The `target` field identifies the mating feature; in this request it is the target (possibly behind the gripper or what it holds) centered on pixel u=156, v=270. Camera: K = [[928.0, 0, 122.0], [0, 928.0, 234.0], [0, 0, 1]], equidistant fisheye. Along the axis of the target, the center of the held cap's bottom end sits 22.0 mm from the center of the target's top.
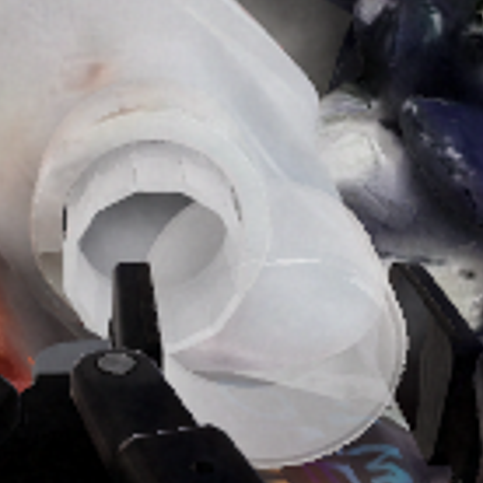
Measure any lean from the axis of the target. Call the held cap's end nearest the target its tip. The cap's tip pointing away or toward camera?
toward
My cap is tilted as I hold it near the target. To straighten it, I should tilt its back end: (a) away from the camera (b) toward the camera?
b
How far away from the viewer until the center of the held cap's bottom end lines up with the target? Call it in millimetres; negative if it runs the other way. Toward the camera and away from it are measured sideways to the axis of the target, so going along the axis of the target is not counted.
1
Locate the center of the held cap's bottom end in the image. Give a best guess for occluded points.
[260, 291]
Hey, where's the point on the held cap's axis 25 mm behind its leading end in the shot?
[282, 367]
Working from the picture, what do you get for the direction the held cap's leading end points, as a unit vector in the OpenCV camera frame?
[-0.02, -0.45, 0.89]
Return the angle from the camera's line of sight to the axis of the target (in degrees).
23°
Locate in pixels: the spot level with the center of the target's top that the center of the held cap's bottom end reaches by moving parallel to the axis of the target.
[245, 248]
